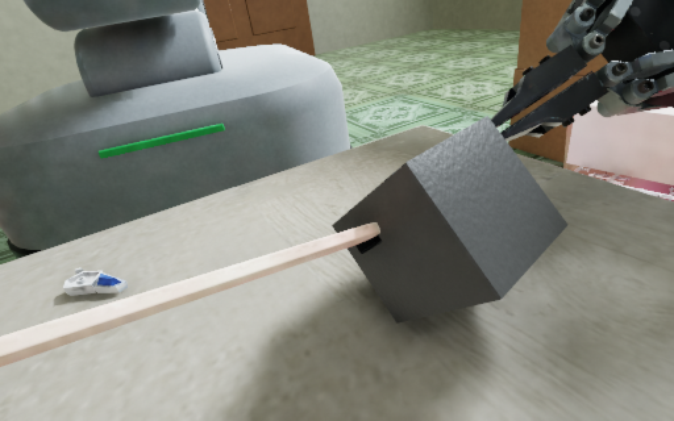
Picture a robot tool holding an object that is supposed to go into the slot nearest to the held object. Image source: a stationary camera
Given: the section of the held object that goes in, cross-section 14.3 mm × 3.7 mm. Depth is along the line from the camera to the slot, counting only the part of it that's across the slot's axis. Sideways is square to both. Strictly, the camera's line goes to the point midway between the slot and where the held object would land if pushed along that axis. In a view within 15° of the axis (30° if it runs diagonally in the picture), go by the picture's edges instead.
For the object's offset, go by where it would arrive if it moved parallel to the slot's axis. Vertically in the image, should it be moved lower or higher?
Lower
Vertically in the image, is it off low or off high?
High
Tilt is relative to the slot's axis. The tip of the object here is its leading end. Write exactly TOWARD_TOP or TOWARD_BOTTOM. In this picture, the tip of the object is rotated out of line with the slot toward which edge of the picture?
TOWARD_BOTTOM
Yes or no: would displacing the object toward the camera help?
No
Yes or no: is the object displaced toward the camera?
Yes
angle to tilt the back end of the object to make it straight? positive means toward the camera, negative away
-7°
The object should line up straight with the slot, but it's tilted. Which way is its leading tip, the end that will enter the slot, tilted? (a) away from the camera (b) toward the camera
a
